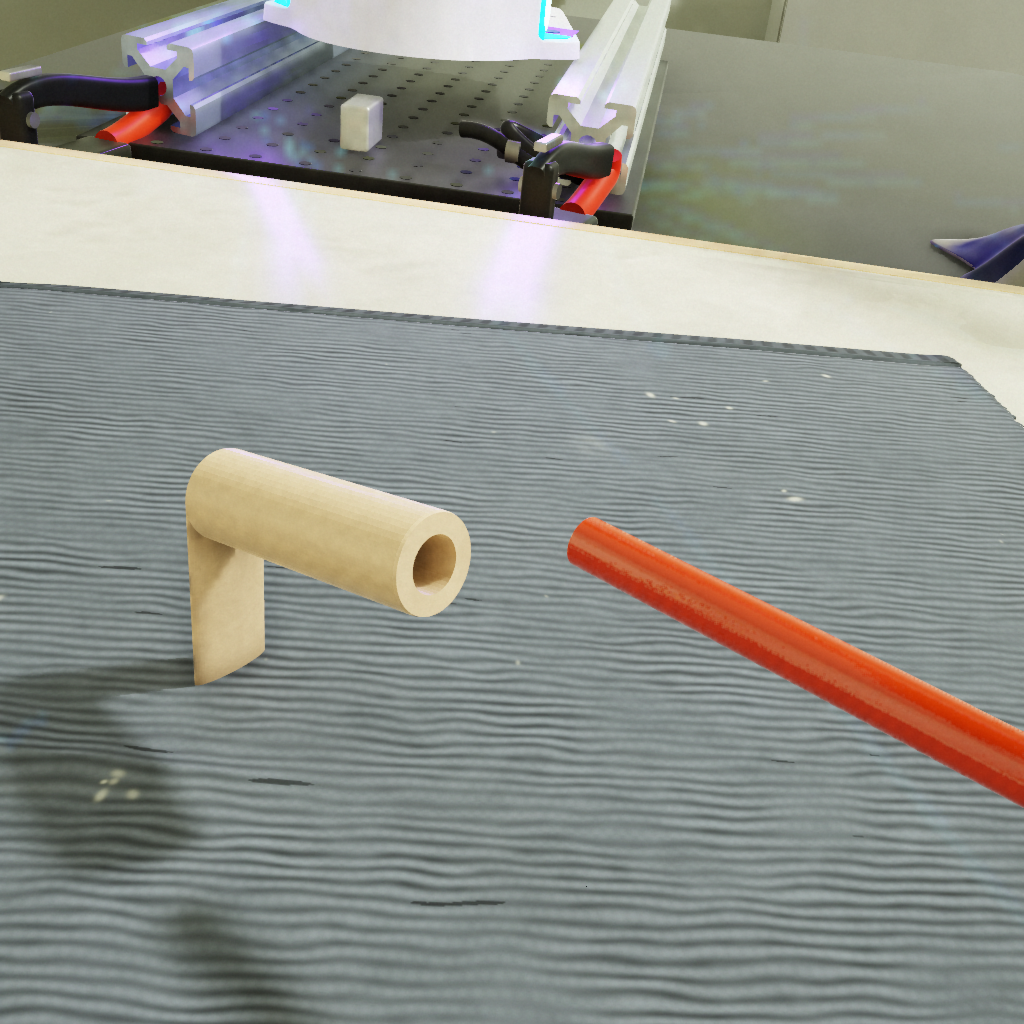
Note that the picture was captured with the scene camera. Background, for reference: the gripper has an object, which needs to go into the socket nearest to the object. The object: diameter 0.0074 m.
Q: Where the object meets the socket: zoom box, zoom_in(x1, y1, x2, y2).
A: zoom_in(320, 230, 770, 680)
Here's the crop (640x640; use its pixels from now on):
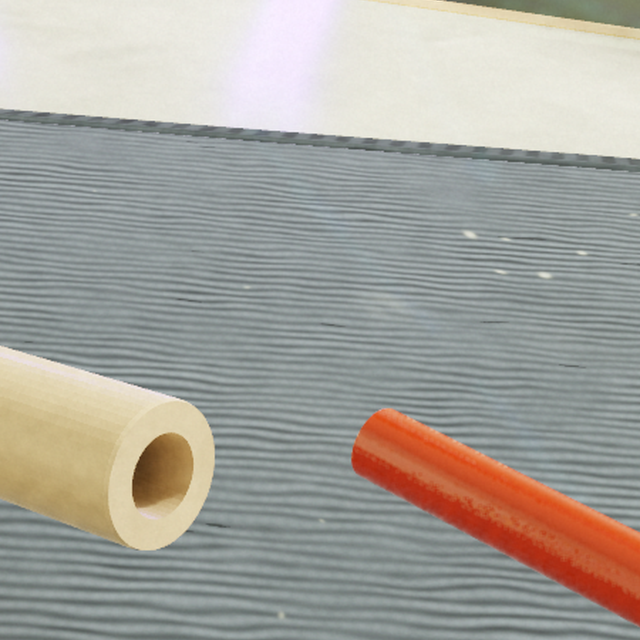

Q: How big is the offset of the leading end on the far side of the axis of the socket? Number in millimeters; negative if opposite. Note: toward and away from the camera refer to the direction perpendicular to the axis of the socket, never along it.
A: 3

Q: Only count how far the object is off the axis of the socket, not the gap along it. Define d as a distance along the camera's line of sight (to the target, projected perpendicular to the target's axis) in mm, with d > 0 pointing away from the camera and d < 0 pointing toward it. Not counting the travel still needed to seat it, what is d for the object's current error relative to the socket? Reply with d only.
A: 3

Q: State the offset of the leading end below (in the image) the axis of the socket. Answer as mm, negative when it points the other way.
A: -10

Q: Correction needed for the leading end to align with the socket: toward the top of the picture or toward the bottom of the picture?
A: down

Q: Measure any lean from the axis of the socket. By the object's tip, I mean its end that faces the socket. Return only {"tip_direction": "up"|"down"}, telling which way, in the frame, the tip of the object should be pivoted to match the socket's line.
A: {"tip_direction": "down"}

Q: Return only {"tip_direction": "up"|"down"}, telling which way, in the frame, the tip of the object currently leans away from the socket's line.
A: {"tip_direction": "up"}
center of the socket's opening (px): [163, 476]
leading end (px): [375, 442]
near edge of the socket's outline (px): [134, 468]
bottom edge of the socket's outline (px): [149, 519]
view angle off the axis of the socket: 50°
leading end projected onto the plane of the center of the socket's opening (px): [210, 394]
